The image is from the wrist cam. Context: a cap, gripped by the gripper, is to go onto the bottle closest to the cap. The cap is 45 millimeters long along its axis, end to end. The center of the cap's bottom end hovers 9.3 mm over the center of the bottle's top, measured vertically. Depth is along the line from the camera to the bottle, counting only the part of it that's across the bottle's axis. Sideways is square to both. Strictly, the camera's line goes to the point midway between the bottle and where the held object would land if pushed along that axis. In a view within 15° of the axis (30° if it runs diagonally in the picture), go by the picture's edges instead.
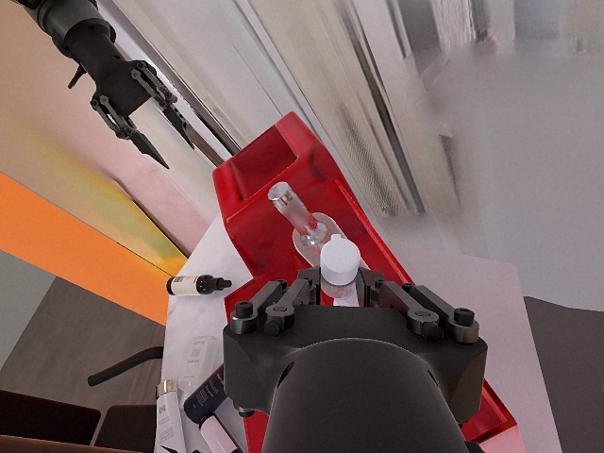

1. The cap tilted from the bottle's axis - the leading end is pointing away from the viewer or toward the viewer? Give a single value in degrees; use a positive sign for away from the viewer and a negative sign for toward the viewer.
22.9
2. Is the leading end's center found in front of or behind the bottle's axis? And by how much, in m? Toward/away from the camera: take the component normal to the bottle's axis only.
0.0006 m behind
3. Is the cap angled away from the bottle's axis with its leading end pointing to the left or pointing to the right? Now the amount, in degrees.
16.4 degrees left
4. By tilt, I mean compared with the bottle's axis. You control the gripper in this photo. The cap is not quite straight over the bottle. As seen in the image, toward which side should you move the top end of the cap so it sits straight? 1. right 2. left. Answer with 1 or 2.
2
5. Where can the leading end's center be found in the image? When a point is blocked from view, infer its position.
(337, 281)
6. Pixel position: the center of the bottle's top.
(342, 288)
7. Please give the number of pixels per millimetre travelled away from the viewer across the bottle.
1.1
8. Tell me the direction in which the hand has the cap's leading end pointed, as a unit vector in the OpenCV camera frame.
[0.04, 0.51, 0.86]
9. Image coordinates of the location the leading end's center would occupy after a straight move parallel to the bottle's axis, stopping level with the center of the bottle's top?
(342, 287)
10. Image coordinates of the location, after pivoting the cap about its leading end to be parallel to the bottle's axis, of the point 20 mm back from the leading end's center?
(324, 268)
